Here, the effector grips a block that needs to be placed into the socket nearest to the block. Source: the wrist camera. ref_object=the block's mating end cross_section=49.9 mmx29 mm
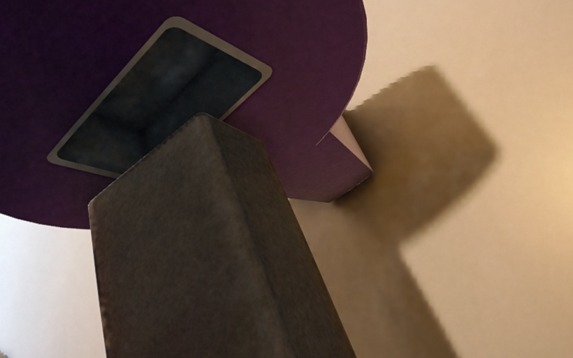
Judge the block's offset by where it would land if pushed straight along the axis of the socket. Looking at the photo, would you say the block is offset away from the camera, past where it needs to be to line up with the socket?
Yes
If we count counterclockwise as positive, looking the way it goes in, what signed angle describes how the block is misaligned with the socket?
-5°
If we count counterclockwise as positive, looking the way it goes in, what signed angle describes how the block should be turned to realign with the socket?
5°
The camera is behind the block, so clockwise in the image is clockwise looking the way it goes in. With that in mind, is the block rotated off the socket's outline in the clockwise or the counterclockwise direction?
It's rotated off in the clockwise direction.
